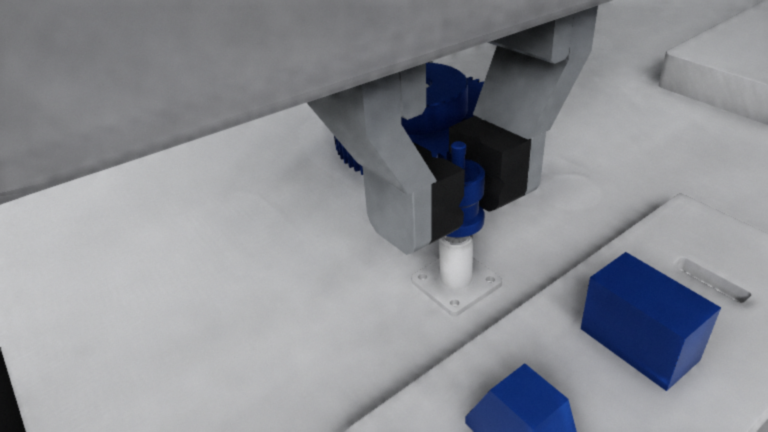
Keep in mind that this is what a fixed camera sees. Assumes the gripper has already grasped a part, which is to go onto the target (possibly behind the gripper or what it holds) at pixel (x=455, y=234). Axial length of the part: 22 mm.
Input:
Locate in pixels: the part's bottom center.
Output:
(456, 221)
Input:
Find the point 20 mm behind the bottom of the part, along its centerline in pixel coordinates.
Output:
(458, 150)
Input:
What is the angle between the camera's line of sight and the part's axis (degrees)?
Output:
54°
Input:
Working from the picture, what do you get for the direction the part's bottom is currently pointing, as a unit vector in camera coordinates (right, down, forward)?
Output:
[0.04, 0.81, 0.58]
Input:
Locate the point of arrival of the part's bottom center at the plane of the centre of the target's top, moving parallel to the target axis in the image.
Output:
(456, 228)
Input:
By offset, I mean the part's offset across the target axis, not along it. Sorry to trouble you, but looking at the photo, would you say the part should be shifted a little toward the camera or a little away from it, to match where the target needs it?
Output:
toward
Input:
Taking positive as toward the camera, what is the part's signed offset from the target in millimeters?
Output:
-3 mm
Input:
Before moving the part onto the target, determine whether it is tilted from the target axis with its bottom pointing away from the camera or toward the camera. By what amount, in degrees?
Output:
Toward, 3°
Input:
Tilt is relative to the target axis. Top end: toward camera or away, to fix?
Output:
toward
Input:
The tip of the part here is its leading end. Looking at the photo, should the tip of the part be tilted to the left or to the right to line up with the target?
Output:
To the right.
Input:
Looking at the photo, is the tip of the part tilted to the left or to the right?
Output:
To the left.
